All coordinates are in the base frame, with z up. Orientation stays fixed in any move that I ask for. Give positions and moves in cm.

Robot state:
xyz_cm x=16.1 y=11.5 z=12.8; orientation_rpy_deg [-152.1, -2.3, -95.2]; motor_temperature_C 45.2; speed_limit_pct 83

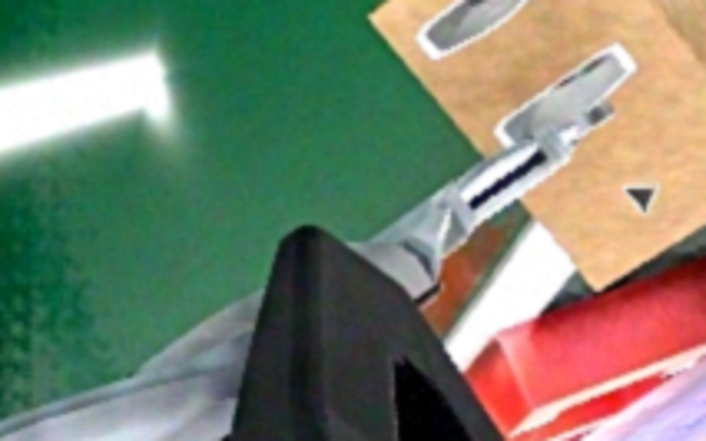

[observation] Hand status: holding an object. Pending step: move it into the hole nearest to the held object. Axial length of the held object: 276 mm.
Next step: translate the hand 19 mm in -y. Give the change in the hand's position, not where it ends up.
x=0.0 y=-1.9 z=0.0
